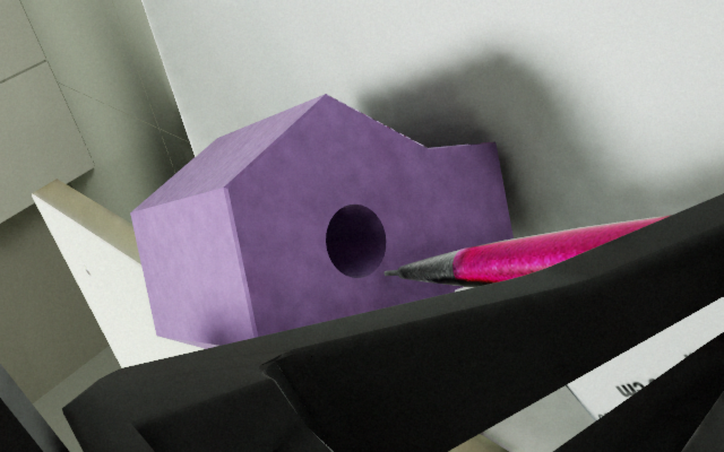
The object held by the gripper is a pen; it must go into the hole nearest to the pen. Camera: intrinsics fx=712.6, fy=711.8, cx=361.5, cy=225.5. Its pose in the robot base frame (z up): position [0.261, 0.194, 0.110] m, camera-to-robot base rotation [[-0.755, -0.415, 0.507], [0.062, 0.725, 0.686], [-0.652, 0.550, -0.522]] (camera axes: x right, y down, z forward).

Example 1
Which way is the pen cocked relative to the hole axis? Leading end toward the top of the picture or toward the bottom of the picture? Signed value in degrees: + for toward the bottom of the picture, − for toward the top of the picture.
1

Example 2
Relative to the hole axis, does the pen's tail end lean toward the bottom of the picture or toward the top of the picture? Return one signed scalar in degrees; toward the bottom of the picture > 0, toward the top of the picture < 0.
-1

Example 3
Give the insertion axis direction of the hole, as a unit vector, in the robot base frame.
[0.82, 0.57, 0.00]

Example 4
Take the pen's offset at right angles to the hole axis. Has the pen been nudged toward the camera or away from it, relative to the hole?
Away from it

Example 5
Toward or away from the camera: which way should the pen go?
Toward the camera

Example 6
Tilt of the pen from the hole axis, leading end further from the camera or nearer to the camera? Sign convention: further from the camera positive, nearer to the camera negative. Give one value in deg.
-1

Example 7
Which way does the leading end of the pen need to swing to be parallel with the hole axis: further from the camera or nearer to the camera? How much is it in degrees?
1° further

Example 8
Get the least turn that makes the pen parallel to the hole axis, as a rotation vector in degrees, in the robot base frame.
[-1, 2, 0]

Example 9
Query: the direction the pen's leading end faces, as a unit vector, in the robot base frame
[0.82, 0.58, 0.04]

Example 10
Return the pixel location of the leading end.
(386, 273)

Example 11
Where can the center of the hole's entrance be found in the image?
(356, 241)

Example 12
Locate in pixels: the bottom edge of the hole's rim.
(359, 278)

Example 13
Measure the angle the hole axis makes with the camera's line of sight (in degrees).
36

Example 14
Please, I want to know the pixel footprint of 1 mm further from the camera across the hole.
4.4

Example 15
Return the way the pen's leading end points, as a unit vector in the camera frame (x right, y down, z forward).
[-0.60, 0.10, 0.79]

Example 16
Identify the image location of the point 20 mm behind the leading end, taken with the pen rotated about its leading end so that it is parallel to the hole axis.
(460, 271)

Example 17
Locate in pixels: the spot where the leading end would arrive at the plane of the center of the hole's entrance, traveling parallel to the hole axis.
(383, 273)
